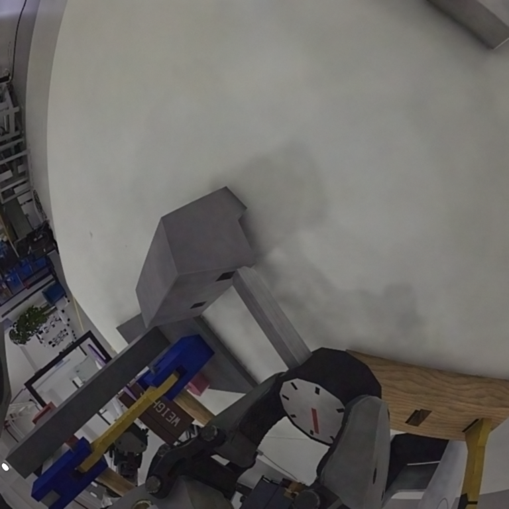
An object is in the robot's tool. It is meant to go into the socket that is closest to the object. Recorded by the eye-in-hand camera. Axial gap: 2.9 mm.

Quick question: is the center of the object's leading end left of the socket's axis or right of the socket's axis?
right

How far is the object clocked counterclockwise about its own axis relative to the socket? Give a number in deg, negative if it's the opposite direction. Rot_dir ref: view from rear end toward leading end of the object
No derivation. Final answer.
4

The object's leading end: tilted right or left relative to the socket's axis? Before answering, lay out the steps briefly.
Leading end at (238, 270)
50 mm back along its center line: (300, 362)
If it were straight, that would be at (284, 372)
The difference has a component of 19.7 px right
At about 2.32 px/mm, that's 19.7 / 2.32 = 8.5 mm
Its rear end leans asin(8.5 / 50) = 10° that way, so its leading end points left
Final answer: left

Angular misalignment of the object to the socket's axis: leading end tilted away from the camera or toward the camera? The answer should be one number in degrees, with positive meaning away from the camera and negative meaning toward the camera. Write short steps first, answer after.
If it were straight, the object would be seen about 72° from end-on
It's seen about 75° from end-on
Its rear end leans 75 - 72 = 3° away from the camera, so its leading end points toward the camera
Final answer: -3

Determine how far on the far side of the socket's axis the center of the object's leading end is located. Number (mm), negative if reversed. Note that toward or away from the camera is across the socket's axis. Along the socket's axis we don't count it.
-10.5

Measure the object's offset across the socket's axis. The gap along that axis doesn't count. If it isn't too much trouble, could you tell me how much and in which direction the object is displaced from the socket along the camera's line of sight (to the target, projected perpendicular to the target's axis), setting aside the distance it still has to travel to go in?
10.5 mm toward the camera
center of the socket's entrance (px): (227, 276)
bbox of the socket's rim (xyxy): [215, 270, 239, 281]
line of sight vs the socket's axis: 73°
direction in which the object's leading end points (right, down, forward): [-0.55, -0.79, 0.28]
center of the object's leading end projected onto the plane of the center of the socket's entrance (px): (236, 264)
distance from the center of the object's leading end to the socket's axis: 12.2 mm
